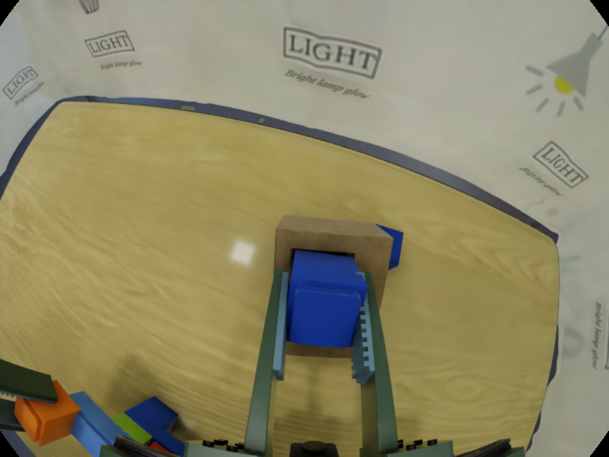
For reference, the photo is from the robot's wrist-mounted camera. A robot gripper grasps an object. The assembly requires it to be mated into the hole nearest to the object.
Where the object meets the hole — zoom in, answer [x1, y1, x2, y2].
[280, 220, 420, 360]
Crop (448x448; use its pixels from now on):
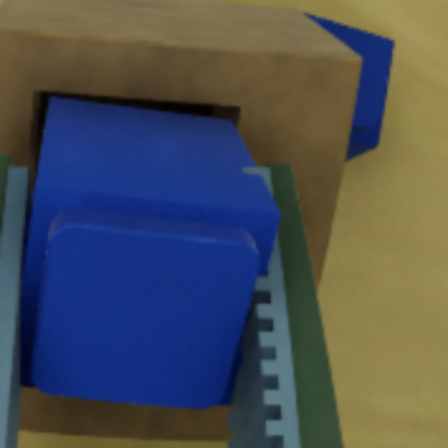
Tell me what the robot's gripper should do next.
Twist the object 3° counterclockwise, as seen from its back end. Then push it straight in.
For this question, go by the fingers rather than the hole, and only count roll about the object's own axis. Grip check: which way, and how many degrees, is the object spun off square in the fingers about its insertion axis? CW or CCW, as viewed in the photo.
CW 5°
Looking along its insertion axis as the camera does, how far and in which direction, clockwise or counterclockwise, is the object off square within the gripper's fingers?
It's 5° clockwise off square in the fingers.
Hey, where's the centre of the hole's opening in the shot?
(127, 194)
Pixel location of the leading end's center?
(127, 193)
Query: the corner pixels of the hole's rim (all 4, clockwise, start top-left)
(33, 90), (240, 106), (212, 287), (21, 273)
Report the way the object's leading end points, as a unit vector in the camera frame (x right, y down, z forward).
[0.01, -0.20, 0.98]
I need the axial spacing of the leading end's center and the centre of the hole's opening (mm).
1 mm
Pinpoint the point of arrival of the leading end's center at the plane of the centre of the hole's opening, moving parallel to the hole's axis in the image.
(127, 191)
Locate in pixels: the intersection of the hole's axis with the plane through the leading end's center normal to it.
(128, 196)
